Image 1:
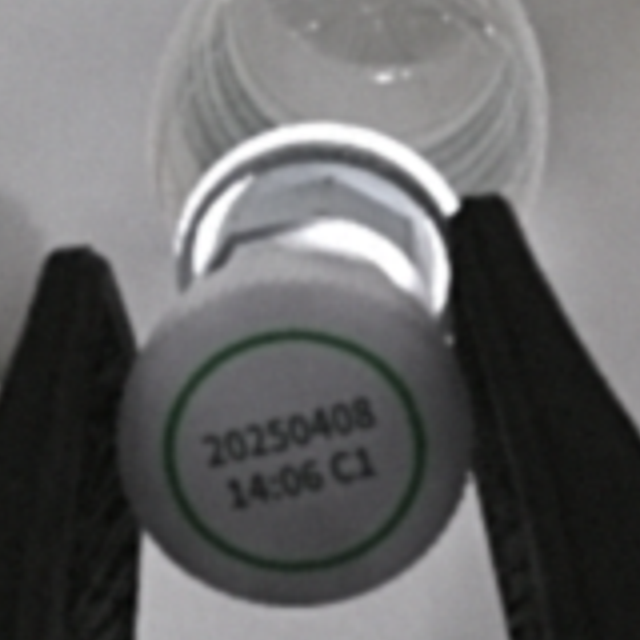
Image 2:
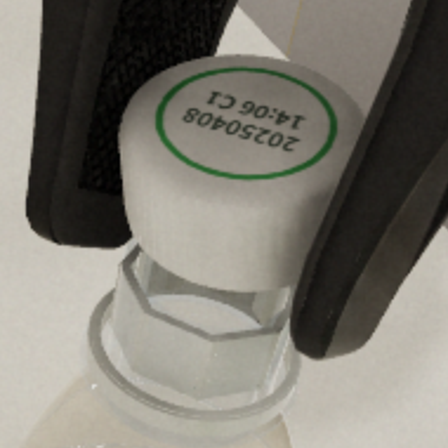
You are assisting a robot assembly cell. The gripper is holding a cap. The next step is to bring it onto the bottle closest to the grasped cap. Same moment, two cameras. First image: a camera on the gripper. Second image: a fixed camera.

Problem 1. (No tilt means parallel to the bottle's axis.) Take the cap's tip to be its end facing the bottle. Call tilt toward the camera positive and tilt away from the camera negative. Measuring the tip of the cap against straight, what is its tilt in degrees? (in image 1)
-13°
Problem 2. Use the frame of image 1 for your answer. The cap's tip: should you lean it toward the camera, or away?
toward
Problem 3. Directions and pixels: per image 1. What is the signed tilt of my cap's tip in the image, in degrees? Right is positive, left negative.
-2°
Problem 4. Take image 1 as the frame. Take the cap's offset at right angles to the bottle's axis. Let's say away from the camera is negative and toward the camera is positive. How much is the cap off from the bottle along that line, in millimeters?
-3.3 mm
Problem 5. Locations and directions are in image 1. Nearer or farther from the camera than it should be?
farther
